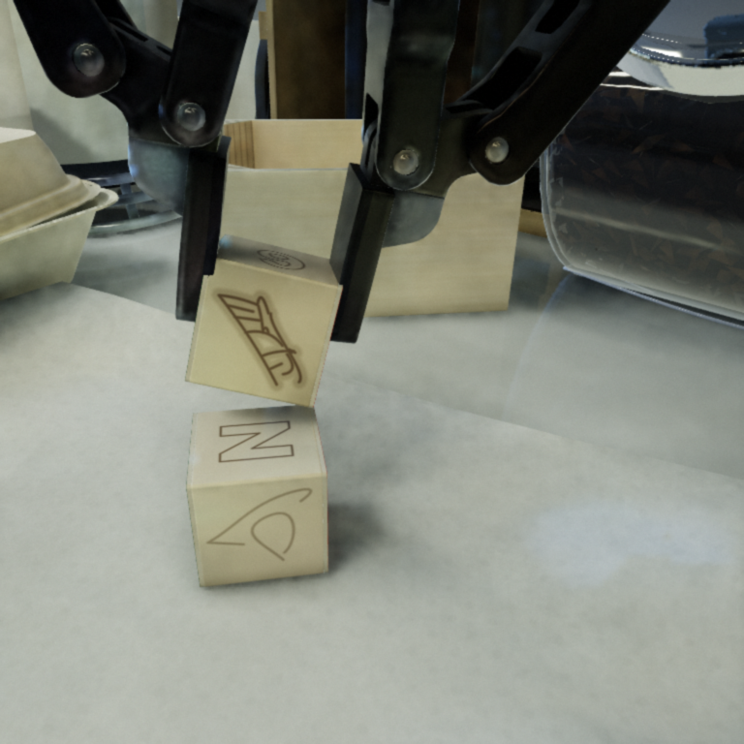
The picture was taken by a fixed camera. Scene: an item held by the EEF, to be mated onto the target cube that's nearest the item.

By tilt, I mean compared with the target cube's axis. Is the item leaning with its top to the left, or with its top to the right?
Top to the right
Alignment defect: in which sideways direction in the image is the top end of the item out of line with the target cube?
Right
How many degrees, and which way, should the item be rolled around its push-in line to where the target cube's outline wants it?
8° counterclockwise.
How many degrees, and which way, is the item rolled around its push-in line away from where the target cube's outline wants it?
8° clockwise.
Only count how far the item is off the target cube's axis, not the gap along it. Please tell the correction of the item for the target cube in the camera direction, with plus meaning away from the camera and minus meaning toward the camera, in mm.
-19 mm
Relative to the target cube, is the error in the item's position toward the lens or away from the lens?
Away from the lens
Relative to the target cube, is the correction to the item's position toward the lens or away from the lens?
Toward the lens
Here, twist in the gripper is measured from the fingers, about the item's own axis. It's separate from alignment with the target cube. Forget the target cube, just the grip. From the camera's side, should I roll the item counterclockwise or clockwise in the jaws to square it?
counterclockwise
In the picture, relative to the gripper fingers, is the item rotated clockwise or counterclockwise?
It's rotated clockwise.
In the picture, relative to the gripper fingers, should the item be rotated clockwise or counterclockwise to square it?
It should be rotated counterclockwise.
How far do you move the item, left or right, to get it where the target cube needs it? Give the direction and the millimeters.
1 mm left
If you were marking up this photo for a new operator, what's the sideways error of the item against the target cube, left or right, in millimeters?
Right, 1 mm
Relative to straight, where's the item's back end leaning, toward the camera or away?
It's leaning away from the camera.
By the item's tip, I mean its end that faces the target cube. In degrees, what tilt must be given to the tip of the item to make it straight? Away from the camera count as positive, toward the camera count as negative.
+6°
